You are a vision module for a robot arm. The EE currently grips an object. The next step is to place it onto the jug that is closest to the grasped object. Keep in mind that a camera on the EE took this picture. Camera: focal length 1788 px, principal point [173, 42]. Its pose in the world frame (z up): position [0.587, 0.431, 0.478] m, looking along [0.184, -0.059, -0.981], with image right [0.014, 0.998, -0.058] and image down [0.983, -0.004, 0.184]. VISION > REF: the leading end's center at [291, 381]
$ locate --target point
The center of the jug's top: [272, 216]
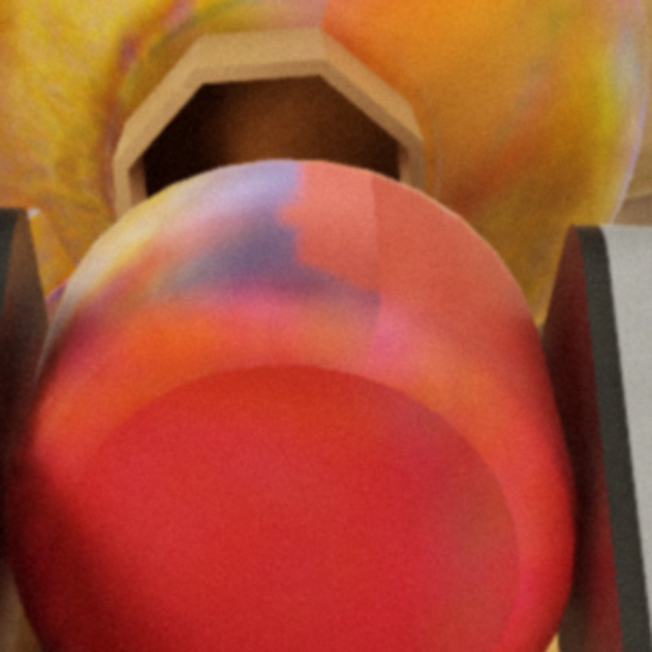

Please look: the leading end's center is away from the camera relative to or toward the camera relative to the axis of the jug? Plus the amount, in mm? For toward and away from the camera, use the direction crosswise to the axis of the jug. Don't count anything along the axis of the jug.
2 mm away
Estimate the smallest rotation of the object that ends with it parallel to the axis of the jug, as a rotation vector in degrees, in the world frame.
[-1, -9, 0]
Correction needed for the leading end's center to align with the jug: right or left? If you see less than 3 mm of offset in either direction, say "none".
none
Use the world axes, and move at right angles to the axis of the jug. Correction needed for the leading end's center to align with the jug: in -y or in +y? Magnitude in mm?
1 mm -y
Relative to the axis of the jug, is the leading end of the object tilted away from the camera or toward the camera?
toward
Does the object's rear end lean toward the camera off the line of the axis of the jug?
no
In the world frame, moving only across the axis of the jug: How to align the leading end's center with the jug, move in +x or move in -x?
-x
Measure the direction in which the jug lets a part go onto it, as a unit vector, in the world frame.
[0.00, 0.00, -1.00]
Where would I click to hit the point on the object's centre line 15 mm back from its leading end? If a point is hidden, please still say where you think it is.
[290, 500]
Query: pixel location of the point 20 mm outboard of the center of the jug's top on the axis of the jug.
[271, 286]
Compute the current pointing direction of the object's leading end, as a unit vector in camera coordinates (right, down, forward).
[0.07, -0.33, 0.94]
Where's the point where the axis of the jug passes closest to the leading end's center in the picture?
[271, 349]
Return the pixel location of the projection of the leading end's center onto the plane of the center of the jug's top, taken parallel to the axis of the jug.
[289, 241]
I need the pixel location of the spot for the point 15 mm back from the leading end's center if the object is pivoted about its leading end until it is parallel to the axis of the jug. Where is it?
[293, 468]
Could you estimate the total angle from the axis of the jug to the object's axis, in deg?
8.8
